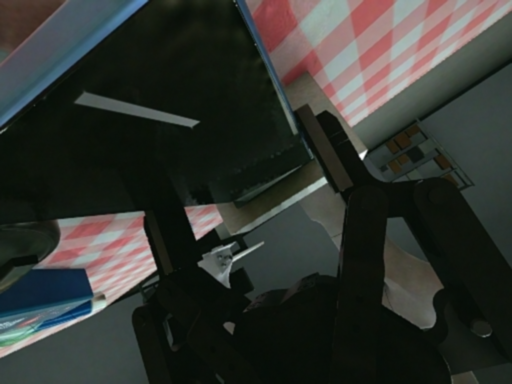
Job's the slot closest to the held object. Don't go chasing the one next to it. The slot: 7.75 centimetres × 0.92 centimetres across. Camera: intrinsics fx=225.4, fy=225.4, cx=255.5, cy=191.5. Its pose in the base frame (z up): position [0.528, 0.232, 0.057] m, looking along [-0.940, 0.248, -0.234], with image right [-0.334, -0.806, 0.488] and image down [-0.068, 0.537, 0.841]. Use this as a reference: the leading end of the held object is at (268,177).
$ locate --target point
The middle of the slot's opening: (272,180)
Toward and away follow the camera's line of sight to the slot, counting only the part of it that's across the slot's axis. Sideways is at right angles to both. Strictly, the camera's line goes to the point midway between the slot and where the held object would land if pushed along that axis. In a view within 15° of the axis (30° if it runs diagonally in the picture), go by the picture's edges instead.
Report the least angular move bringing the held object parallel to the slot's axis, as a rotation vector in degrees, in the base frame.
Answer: [0, 5, 0]
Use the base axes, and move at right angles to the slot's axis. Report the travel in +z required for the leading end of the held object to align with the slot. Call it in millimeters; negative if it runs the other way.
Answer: 3.1
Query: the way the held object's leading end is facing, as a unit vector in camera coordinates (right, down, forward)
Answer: [0.30, 0.00, 0.96]
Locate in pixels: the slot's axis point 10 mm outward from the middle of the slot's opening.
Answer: (268,178)
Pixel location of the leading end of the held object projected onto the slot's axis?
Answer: (272,180)
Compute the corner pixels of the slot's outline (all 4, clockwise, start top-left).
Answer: (232,200), (310,147), (317,157), (237,210)
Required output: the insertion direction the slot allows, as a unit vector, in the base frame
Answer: [-1.00, 0.00, 0.00]
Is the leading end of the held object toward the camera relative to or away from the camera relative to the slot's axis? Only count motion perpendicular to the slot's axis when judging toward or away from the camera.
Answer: Away
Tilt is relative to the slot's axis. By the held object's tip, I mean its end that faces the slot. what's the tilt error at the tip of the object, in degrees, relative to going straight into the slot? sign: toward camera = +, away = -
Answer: -4°
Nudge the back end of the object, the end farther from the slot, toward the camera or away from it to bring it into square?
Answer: Away from it
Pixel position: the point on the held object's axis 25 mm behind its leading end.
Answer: (259,175)
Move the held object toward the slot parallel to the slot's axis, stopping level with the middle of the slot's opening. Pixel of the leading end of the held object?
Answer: (268,178)
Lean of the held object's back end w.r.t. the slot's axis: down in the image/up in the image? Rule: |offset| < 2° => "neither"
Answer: Down
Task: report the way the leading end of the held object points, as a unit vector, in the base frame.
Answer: [-1.00, 0.00, -0.08]
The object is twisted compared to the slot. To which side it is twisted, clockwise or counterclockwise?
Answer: Clockwise
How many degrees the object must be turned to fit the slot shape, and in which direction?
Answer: 6° counterclockwise
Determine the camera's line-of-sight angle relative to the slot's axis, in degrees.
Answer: 17
